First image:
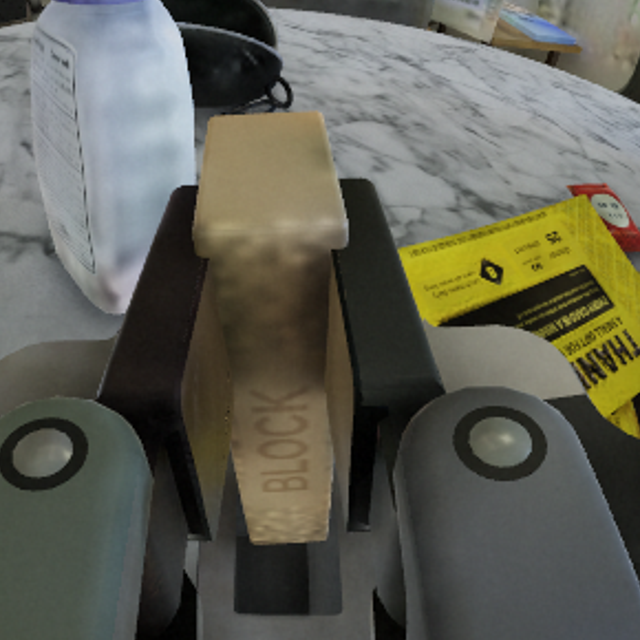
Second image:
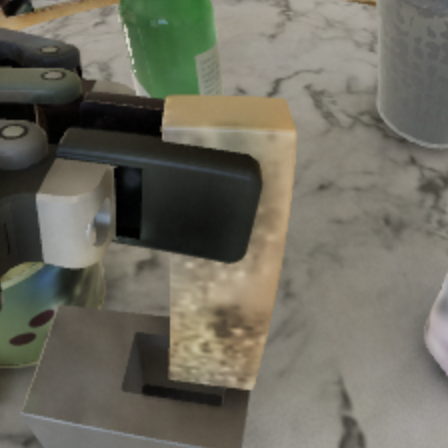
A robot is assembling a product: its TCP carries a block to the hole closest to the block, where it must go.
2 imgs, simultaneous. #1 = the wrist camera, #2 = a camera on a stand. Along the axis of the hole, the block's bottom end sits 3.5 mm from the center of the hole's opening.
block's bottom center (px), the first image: [286, 489]
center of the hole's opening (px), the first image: [287, 543]
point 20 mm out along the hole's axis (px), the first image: [303, 504]
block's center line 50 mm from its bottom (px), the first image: [276, 322]
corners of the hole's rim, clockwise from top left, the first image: [237, 475], [333, 479], [343, 614], [233, 613]
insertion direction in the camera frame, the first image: [-0.13, 0.79, 0.60]
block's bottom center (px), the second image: [213, 364]
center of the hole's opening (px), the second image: [177, 367]
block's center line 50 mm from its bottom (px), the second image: [227, 220]
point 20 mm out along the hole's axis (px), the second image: [175, 331]
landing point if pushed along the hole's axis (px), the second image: [212, 370]
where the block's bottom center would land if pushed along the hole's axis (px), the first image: [283, 496]

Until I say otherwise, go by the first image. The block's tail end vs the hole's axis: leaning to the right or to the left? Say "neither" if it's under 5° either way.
left

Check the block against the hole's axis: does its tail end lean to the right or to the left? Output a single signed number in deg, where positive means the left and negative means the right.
8.8

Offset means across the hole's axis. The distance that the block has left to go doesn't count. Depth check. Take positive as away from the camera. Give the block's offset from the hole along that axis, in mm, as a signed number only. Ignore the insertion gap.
+10.0

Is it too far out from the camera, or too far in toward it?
Too far out from the camera, 10.0 mm.

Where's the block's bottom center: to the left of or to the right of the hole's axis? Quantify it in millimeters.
left, 3.8 mm

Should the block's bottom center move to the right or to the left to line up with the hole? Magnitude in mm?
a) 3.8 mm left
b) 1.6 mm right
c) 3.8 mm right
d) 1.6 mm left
c

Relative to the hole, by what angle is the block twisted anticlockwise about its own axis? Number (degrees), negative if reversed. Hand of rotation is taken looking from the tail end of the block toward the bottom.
1.7

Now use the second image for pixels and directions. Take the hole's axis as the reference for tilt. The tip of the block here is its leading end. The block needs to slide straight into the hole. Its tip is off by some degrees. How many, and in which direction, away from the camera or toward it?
8.6 degrees, toward the camera.

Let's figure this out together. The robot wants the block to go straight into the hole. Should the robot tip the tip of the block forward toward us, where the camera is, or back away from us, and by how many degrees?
Back away from us, 8.6 degrees.
